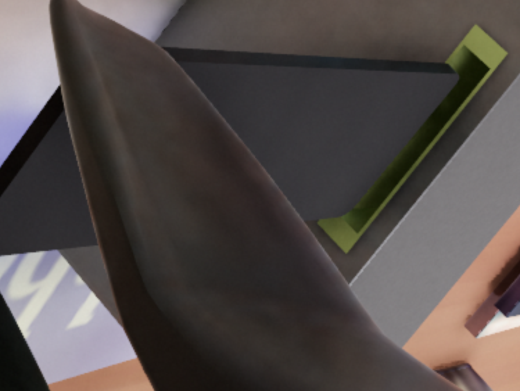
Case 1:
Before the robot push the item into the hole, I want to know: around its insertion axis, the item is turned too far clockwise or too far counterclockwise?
Too far clockwise

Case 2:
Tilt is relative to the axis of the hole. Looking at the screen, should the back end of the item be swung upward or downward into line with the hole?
upward

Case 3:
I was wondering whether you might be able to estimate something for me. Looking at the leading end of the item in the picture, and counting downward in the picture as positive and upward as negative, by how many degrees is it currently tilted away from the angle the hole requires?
-4°

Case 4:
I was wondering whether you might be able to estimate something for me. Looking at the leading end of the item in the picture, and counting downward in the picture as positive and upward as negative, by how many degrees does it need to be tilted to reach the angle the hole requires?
+4°

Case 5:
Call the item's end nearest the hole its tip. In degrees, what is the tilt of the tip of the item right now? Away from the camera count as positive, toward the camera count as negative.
-6°

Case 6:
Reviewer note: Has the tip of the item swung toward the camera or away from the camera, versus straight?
The tip has swung 6° toward the camera.

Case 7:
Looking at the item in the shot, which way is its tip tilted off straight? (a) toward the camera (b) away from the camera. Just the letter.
a
